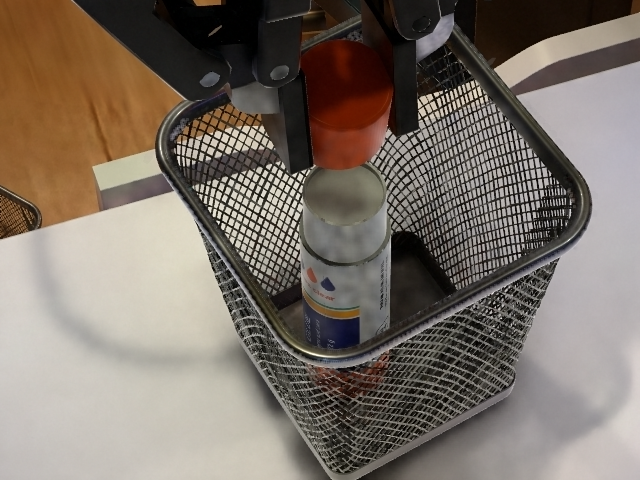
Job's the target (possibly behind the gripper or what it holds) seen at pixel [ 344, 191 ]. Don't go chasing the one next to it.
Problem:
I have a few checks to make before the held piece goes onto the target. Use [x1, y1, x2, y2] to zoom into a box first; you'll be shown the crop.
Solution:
[190, 0, 460, 270]
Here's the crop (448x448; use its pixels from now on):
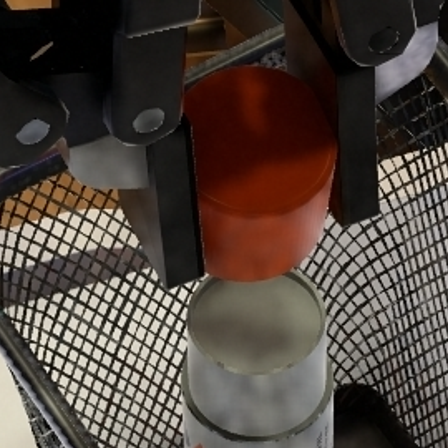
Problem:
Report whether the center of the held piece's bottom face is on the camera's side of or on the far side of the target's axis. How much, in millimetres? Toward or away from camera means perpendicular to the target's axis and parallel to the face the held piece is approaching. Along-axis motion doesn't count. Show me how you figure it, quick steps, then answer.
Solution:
Leading end at (243, 207), target at (256, 316)
Gap along the axis ≈ 24.8 mm
Pushed straight on, it lands at (245, 292)
Its miss has a component of 24.3 px away from the camera
Scale that way ≈ 4.81 px/mm
Offset = 24.3 / 4.81 = 5.1 mm
Answer: Far side, 5.1 mm
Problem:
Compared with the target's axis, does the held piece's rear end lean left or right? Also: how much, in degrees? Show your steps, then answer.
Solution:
Leading end at (243, 207)
20 mm back along its center line: (251, 153)
If it were straight, that would be at (241, 133)
The difference has a component of 8.8 px right
At about 6.25 px/mm, that's 8.8 / 6.25 = 1.4 mm
Its rear end leans asin(1.4 / 20) = 4° that way, so its leading end points left
Answer: Right, 4°
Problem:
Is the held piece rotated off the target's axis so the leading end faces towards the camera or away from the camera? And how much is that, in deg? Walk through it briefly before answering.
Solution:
Leading end at (243, 207)
20 mm back along its center line: (251, 153)
If it were straight, that would be at (241, 133)
The difference has a component of 18.8 px towards the camera
At about 4.98 px/mm, that's 18.8 / 4.98 = 3.8 mm
Its rear end leans asin(3.8 / 20) = 11° that way, so its leading end points away from the camera
Answer: Away, 11°
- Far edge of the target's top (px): (255, 259)
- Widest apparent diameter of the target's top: 140 px
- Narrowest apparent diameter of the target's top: 114 px
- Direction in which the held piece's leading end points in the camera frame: [-0.05, 0.38, 0.92]
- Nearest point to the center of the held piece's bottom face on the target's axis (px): (254, 231)
